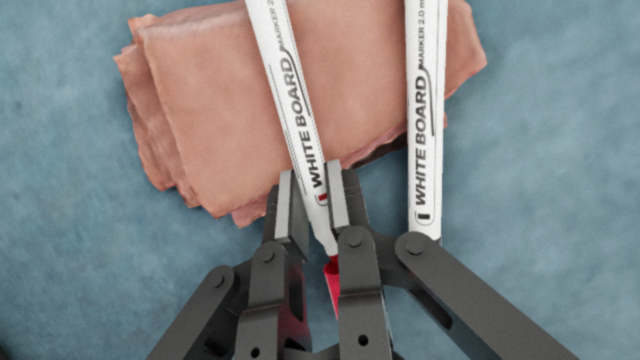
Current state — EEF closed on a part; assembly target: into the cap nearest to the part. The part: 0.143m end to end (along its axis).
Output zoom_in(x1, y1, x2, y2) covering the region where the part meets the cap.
zoom_in(280, 190, 380, 290)
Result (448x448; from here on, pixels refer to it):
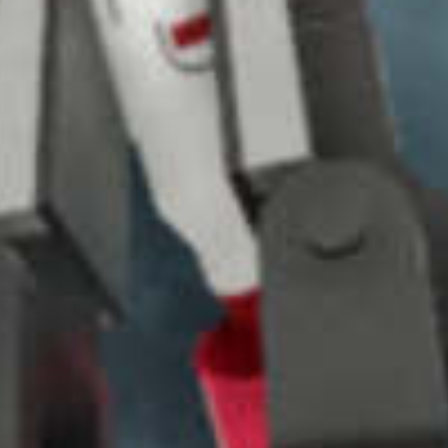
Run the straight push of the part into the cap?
Yes. It's lined up and straight, so push it straight in.
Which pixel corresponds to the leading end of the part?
[248, 323]
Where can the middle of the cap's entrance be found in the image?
[257, 342]
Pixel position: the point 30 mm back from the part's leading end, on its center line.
[184, 84]
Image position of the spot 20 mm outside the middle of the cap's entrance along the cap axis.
[211, 185]
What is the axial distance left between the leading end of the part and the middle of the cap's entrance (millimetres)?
1 mm
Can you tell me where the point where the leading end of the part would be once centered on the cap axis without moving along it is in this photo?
[254, 331]
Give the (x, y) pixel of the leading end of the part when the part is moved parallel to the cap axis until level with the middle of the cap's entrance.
[251, 333]
